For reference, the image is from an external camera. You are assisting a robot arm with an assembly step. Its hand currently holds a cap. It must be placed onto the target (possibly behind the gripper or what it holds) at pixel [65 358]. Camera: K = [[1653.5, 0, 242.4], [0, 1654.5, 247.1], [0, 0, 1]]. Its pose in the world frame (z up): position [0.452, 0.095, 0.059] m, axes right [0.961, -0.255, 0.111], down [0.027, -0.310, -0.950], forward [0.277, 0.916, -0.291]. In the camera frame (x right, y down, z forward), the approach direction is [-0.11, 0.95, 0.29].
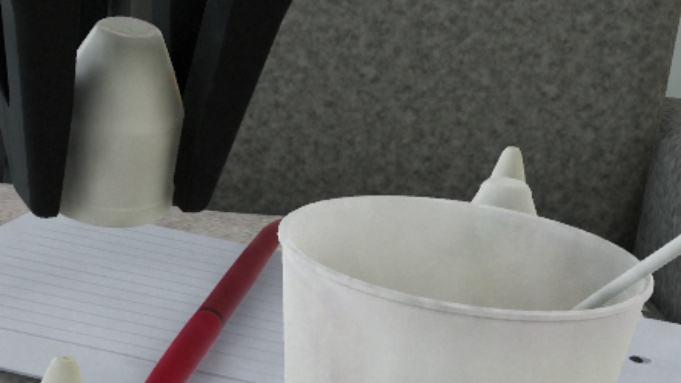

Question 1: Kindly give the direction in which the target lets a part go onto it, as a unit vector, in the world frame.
[0.00, 0.00, -1.00]

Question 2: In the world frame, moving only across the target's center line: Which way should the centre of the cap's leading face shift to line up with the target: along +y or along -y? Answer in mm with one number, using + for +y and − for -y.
-0.6

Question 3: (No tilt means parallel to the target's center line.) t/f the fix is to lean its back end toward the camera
false

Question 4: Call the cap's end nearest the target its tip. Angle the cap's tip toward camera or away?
toward

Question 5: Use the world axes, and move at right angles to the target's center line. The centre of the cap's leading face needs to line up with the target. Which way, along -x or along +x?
-x

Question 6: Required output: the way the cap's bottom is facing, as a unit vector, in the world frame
[-0.01, 0.22, -0.97]

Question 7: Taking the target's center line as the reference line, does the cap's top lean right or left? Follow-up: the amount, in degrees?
3° right

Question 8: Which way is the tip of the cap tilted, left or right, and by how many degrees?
Left, 3 degrees

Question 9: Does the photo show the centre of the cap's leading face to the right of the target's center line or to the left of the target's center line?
Right

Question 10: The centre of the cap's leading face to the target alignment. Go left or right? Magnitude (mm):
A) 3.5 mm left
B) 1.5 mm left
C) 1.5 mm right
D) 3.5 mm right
A
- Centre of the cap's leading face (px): (104, 194)
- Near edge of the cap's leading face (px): (100, 227)
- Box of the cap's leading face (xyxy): [36, 162, 171, 228]
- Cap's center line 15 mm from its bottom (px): (118, 99)
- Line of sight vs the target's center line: 69°
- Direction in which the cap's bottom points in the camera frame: [-0.17, 0.86, 0.49]
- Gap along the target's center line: 24.8 mm
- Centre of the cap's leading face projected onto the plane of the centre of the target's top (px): (89, 356)
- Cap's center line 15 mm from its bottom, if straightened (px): (113, 91)
